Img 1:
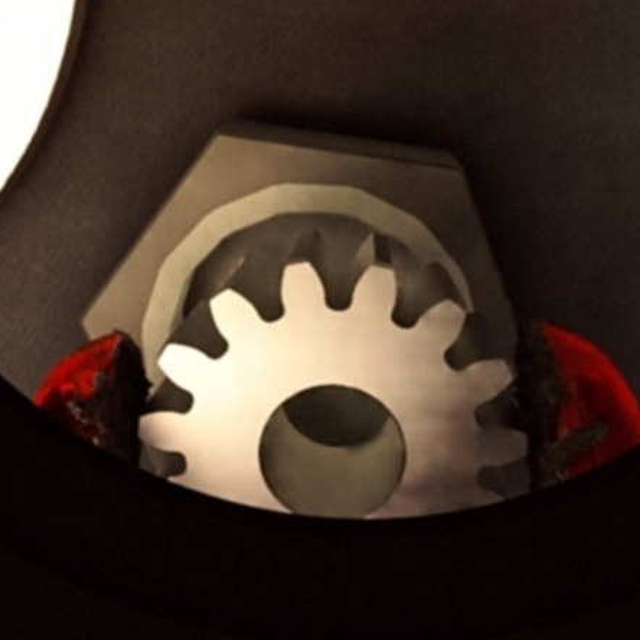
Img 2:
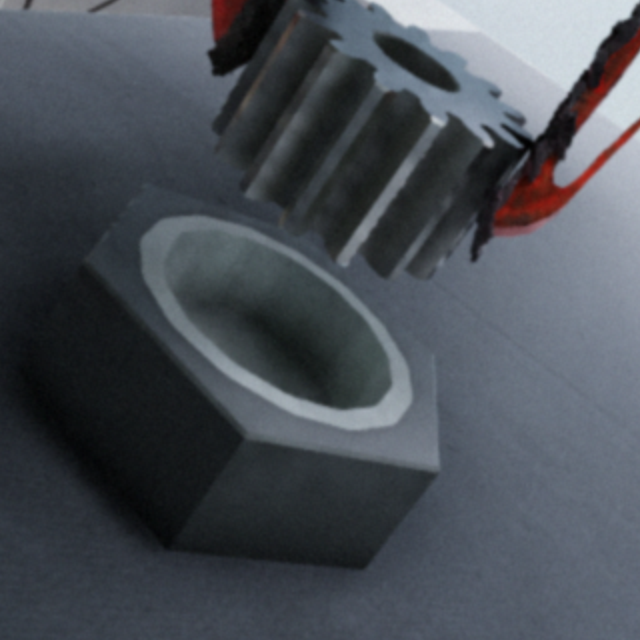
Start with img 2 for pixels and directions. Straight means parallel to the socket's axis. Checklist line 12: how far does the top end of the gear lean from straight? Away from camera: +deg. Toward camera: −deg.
-4°
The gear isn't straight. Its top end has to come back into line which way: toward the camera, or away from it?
away
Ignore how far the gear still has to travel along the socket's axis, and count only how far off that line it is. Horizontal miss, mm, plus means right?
-4.4 mm
